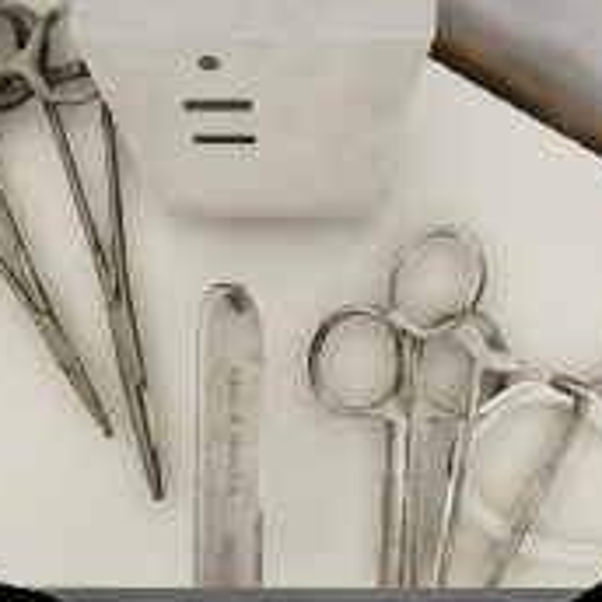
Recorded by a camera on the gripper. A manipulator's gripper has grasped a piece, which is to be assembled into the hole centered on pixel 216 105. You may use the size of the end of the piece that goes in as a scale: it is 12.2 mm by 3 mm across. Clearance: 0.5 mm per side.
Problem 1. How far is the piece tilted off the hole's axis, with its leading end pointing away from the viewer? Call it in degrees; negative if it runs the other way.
4
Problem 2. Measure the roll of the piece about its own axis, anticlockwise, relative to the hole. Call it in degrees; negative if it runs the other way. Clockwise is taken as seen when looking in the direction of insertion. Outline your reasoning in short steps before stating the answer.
Across its leading end, its midline runs from (208, 283) to (255, 288)
Matched to the hole, that would run from (208, 285) to (256, 285)
So it's rolled about 18° clockwise
Answer: -18
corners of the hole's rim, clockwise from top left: (179, 99), (251, 99), (252, 111), (183, 111)
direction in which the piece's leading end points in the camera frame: [0.01, -1.00, 0.09]
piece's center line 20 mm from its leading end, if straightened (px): (228, 395)
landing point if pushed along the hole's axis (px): (237, 99)
